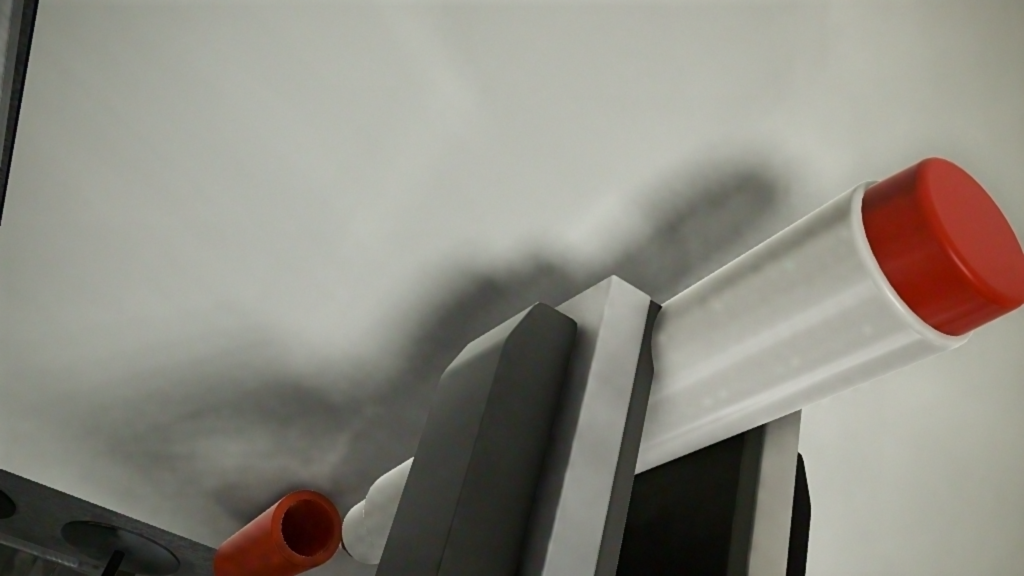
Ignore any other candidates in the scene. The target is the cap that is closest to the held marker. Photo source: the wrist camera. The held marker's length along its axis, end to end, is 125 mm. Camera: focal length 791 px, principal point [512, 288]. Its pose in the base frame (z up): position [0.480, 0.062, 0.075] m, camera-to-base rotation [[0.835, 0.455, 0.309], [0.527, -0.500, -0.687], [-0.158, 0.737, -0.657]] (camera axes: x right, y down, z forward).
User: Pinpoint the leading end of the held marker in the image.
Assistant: [344, 545]
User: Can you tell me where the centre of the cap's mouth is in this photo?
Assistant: [308, 527]
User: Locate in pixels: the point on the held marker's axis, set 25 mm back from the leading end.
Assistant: [401, 517]
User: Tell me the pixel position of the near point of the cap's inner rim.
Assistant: [284, 539]
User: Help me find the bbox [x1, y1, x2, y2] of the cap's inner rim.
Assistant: [282, 499, 334, 556]
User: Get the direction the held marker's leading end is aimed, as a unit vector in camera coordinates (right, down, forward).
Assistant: [-0.54, 0.43, 0.73]
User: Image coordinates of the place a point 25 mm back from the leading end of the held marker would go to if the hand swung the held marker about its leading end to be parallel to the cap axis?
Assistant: [415, 510]
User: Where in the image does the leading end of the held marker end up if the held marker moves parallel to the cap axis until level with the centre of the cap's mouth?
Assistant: [298, 568]
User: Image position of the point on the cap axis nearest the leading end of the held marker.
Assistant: [353, 502]
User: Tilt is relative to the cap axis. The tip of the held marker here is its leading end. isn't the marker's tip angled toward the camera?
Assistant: no
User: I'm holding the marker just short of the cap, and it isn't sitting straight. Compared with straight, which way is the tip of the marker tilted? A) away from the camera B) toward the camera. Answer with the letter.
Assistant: A
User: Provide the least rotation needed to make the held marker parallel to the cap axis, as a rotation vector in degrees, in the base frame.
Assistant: [-5, 1, -5]
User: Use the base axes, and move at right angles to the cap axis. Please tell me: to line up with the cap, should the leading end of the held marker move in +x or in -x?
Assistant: -x
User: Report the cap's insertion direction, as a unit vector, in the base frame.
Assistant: [-0.11, -0.99, 0.00]
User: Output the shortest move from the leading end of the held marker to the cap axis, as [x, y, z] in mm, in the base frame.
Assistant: [-0.9, 0.1, -8.7]
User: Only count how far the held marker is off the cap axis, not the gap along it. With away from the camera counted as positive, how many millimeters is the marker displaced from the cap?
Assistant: -6 mm
